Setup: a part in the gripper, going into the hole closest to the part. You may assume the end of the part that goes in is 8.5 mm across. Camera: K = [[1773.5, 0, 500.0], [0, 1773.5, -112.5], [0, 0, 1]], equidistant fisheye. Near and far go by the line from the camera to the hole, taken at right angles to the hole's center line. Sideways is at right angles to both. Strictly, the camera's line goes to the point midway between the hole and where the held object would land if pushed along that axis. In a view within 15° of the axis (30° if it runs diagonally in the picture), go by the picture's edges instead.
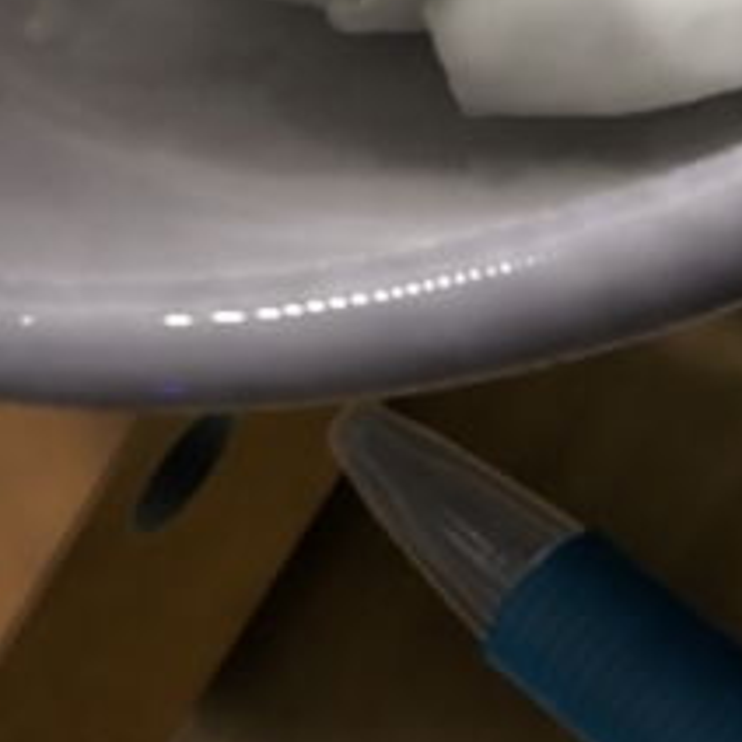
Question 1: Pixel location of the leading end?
(349, 422)

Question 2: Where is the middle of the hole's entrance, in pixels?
(184, 470)

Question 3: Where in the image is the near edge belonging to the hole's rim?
(162, 458)

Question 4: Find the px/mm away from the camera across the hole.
4.9

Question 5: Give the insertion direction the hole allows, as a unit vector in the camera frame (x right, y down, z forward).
[-0.83, -0.46, 0.32]

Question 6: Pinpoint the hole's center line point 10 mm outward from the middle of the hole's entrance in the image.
(316, 564)

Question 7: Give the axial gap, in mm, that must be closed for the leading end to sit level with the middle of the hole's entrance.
5 mm

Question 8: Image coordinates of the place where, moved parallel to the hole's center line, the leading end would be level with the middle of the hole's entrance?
(280, 375)

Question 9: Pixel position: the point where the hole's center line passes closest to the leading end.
(255, 521)

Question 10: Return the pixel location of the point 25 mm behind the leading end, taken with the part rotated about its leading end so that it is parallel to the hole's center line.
(687, 639)

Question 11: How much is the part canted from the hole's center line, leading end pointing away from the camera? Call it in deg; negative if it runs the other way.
+13

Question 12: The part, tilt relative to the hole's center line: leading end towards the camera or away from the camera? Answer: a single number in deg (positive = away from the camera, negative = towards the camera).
+13

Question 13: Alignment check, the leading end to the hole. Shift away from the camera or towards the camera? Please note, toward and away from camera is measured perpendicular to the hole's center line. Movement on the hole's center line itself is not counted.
Towards

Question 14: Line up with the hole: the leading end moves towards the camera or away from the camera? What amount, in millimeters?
Towards, 5 mm

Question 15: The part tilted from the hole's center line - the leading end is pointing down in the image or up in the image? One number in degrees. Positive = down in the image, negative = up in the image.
-8

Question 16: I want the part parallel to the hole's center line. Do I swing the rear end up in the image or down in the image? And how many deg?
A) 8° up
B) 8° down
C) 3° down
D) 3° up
A
